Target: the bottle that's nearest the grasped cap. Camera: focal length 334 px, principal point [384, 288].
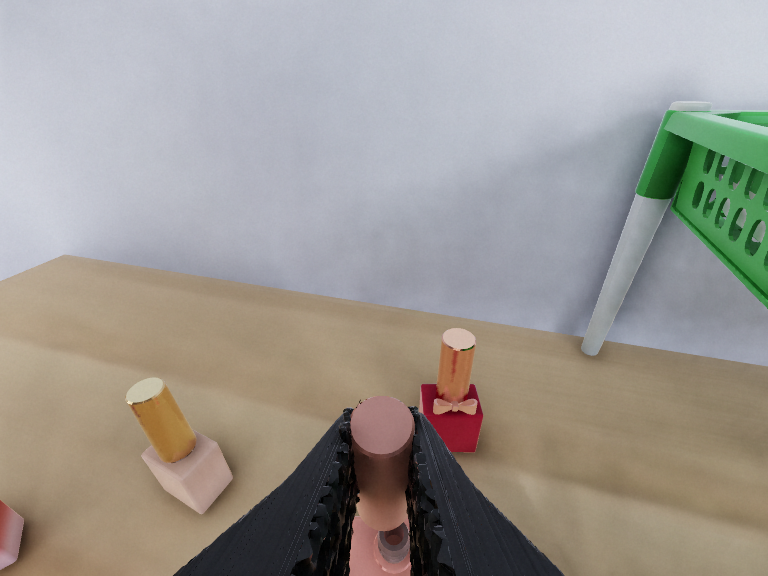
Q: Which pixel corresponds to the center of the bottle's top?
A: [393, 533]
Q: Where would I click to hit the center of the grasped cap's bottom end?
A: [383, 498]
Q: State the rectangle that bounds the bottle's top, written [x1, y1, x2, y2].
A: [378, 517, 408, 551]
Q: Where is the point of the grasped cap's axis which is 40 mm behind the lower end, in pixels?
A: [381, 432]
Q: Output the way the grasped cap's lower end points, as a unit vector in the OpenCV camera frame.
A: [0.01, 0.78, 0.62]
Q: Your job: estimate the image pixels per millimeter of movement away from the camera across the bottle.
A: 3.4
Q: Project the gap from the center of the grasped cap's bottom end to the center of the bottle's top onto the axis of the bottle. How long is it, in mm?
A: 20.5 mm
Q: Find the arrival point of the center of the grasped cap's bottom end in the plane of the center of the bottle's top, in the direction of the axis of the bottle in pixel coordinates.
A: [384, 528]
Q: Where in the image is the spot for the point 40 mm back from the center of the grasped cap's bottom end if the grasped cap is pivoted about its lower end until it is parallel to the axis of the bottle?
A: [381, 415]
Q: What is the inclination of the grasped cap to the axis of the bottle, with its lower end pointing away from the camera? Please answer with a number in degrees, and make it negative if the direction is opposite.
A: 6
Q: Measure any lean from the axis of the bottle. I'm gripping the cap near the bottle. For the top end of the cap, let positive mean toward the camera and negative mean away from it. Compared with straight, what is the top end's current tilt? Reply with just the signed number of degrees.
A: 6
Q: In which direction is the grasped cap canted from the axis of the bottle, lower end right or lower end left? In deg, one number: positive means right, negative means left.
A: 0
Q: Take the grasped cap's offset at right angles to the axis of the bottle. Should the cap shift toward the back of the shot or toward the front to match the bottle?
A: Toward the front
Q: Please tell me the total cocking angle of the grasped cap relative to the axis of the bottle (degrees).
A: 6°
